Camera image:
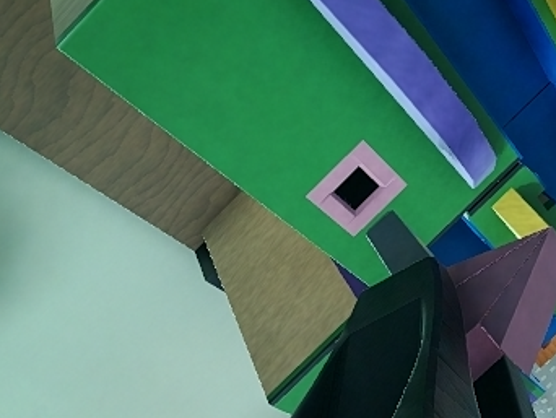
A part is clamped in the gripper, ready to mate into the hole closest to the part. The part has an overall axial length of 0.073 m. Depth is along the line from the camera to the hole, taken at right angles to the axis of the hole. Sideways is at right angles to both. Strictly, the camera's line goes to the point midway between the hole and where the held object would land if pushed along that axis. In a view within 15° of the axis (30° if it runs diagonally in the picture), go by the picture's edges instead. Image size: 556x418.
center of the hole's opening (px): [358, 190]
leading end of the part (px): [386, 228]
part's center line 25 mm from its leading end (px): [414, 266]
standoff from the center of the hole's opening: 25.7 mm
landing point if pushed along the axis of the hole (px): [351, 185]
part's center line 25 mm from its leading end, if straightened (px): [428, 280]
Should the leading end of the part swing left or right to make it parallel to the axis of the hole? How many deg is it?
1° left
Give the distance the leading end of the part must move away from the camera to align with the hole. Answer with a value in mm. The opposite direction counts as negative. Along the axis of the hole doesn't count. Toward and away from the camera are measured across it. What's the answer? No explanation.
3.0
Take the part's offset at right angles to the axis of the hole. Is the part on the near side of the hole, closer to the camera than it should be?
Yes
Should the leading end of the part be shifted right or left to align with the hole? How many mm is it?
0.6 mm right
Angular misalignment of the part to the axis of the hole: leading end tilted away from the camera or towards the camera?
away
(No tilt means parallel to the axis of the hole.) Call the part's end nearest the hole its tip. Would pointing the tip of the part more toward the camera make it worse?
No
